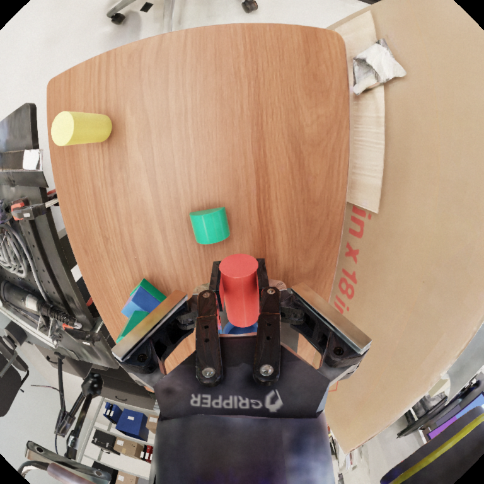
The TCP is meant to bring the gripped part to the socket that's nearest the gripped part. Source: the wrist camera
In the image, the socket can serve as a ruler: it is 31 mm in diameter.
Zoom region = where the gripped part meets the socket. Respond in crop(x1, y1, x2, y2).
crop(190, 260, 330, 400)
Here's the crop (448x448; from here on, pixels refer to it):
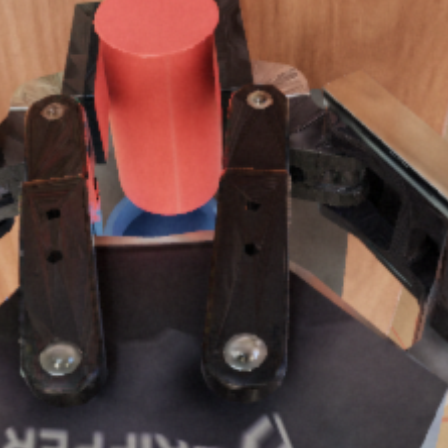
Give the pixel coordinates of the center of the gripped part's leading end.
(170, 175)
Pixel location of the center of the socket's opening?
(165, 233)
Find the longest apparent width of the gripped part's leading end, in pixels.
101
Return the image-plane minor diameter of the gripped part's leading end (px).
78
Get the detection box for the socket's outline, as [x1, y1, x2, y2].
[111, 187, 220, 282]
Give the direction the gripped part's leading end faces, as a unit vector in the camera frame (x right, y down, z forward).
[0.06, 0.84, 0.54]
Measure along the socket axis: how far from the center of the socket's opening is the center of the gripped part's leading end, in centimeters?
0.25 cm
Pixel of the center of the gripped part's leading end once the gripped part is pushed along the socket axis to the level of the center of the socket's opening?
(172, 179)
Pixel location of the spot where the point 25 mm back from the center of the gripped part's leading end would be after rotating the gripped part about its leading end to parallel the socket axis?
(157, 126)
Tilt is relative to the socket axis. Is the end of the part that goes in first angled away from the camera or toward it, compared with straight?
toward
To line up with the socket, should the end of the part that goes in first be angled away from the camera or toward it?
away
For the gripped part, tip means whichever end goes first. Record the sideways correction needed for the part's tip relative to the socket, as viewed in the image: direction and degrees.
Right, 6°
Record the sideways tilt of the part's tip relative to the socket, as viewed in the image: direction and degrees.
Left, 6°
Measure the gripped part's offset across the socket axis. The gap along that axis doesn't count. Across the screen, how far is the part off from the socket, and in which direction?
6.3 mm to the right
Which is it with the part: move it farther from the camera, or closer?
Move it closer to the camera, 16.9 mm.
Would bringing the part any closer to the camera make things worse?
No
